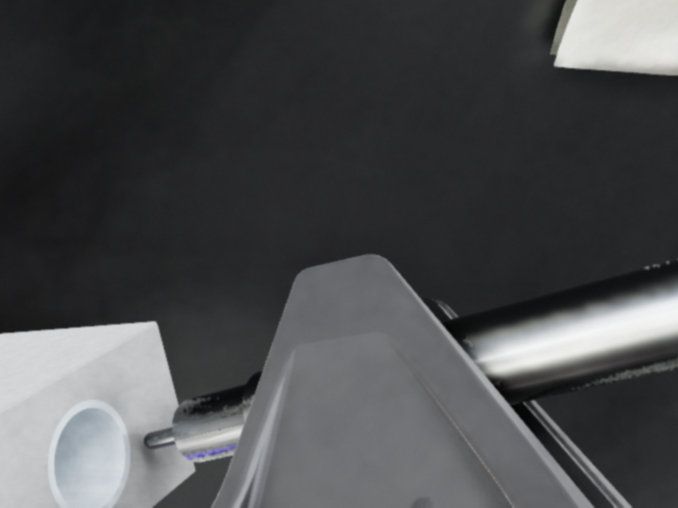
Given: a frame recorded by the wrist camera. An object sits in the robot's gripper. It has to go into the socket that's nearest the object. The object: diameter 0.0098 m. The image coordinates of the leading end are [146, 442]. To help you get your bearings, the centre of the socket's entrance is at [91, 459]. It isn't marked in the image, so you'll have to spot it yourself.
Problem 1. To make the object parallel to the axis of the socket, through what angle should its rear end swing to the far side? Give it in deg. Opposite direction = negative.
8
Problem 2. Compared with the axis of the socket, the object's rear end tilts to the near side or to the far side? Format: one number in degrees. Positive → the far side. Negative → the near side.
-8
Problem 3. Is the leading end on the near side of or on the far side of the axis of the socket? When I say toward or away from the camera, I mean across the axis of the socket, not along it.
far side
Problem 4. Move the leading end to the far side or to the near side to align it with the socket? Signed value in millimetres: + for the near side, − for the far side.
9.4
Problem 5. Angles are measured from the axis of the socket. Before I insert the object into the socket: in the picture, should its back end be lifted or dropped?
Dropped
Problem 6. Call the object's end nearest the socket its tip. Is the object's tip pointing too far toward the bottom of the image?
Yes
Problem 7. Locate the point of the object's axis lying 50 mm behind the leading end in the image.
[475, 363]
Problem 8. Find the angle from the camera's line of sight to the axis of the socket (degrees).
47 degrees
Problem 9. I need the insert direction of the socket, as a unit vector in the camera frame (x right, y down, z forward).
[-0.85, 0.12, 0.52]
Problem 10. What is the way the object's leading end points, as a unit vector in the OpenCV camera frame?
[-0.76, 0.31, 0.58]
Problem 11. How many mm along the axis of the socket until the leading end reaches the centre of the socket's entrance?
0.8 mm
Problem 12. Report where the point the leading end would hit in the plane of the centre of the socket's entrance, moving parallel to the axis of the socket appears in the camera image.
[141, 442]
